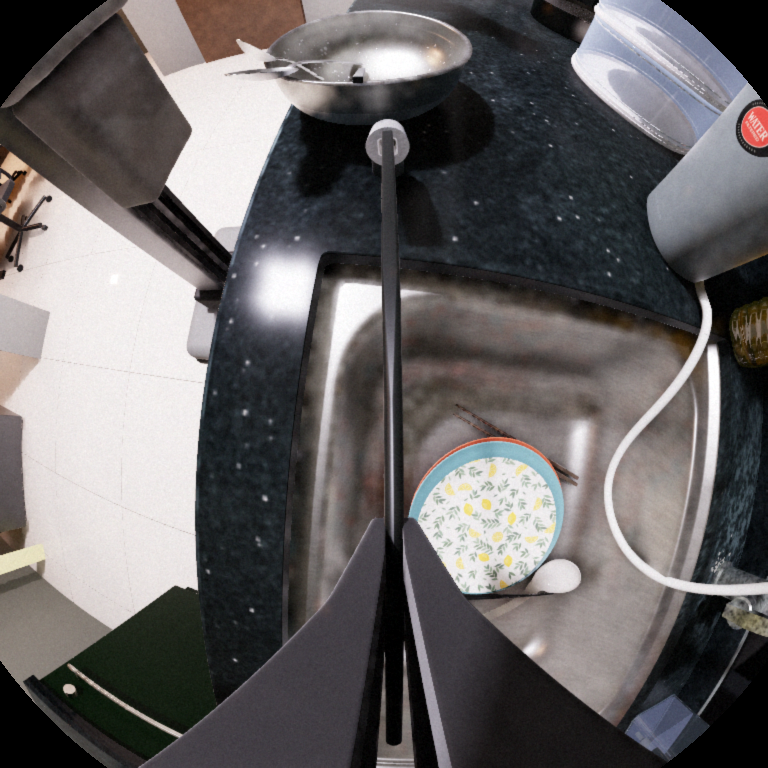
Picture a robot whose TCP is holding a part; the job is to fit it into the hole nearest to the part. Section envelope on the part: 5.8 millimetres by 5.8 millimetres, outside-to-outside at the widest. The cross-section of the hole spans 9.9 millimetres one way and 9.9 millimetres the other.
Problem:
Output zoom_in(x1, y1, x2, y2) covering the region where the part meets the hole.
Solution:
zoom_in(350, 70, 450, 170)
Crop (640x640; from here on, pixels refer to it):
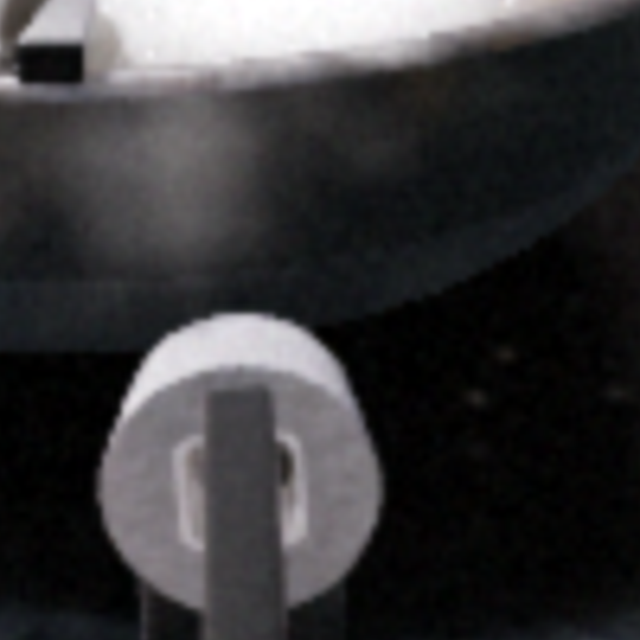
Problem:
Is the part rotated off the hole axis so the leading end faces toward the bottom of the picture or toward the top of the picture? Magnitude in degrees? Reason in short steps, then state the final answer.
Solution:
Leading end at (240, 413)
30 mm back along its center line: (245, 565)
If it were straight, that would be at (240, 466)
The difference has a component of 101.3 px toward the bottom of the picture
At about 12.59 px/mm, that's 101.3 / 12.59 = 8.0 mm
Its tail end leans asin(8.0 / 30) = 15° that way, so its leading end points toward the top of the picture
Final answer: 15° up
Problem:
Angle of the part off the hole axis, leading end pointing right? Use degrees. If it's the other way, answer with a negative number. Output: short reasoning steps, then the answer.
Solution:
Leading end at (240, 413)
30 mm back along its center line: (245, 565)
If it were straight, that would be at (240, 466)
The difference has a component of 5.2 px right
At about 13.97 px/mm, that's 5.2 / 13.97 = 0.4 mm
Its tail end leans asin(0.4 / 30) = 1° that way, so its leading end points left
Final answer: -1
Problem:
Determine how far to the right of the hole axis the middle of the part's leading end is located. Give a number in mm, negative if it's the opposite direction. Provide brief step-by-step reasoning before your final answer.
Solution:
Leading end at (240, 413), hole at (240, 491)
Gap along the axis ≈ 12.4 mm
Pushed straight in, it lands at (240, 395)
Its miss has a component of 0.5 px left
Scale that way ≈ 11.24 px/mm
Offset = 0.5 / 11.24 = 0.0 mm
Final answer: 0.0
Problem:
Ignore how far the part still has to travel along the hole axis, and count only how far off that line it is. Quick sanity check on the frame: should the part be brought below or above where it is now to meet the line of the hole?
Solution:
Below
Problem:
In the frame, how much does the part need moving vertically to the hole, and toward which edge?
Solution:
9.5 mm, toward the bottom edge
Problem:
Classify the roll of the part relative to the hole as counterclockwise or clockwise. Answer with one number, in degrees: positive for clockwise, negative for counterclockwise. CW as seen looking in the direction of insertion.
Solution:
-1
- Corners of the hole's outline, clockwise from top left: (181, 445), (292, 438), (299, 537), (190, 544)
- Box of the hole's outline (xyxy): [181, 438, 299, 544]
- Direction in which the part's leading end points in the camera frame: [0.00, -0.92, 0.39]
